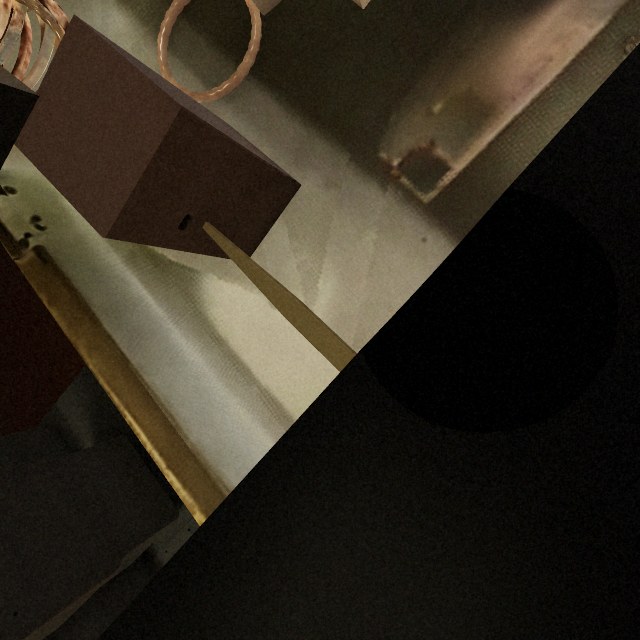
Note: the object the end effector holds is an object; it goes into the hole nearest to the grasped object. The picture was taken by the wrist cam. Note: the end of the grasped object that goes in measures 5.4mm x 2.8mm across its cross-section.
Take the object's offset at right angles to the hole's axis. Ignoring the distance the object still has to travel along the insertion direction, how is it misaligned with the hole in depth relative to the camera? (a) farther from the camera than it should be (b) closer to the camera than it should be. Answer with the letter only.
b
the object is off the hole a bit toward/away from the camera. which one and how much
toward, 3.1 mm
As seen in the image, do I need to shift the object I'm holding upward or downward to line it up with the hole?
downward
